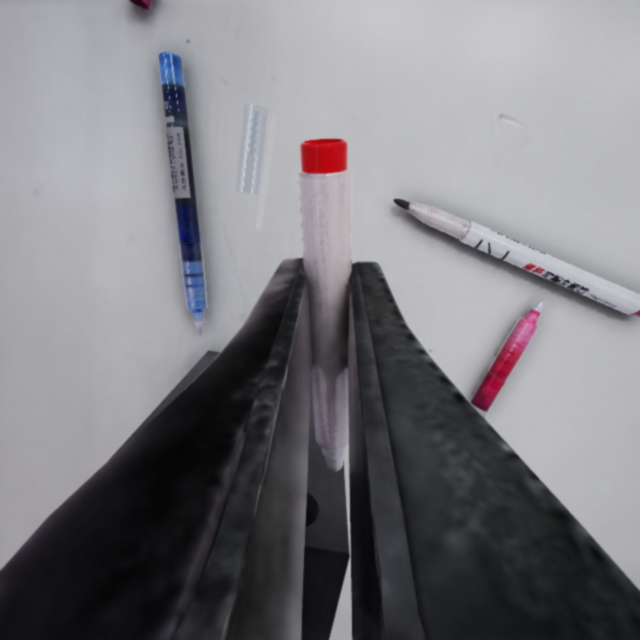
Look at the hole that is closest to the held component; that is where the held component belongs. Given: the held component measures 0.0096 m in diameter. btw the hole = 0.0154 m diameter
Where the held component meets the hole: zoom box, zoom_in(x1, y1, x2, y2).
zoom_in(170, 290, 420, 540)
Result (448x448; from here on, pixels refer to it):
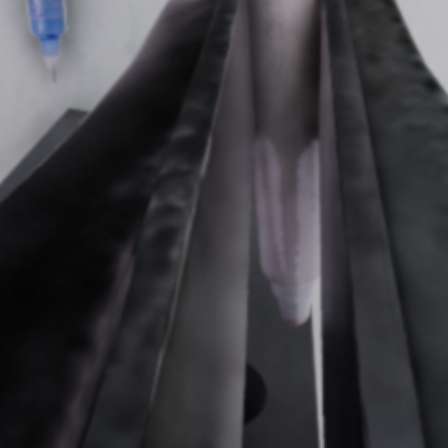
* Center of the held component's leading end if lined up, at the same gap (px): x=229, y=326
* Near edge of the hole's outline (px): x=207, y=426
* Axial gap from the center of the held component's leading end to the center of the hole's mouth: 11.4 mm
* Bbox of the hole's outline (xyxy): [168, 352, 267, 428]
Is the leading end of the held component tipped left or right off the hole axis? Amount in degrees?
Right, 10°
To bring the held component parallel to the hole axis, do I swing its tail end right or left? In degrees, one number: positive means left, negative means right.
-10
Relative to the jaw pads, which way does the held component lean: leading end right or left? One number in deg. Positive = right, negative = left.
0
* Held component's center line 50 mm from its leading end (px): x=285, y=45
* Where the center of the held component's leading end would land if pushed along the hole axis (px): x=281, y=376
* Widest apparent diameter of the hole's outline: 100 px
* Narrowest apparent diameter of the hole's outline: 74 px
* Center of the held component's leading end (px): x=294, y=317
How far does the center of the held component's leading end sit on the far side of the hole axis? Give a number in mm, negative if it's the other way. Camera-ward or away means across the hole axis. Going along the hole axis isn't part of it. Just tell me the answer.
5.6
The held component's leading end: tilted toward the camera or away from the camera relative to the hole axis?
Away
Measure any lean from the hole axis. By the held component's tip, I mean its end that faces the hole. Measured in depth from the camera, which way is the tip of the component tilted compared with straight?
Away from the camera
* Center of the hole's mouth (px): x=218, y=387
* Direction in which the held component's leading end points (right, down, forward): [0.04, 0.85, 0.52]
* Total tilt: 20°
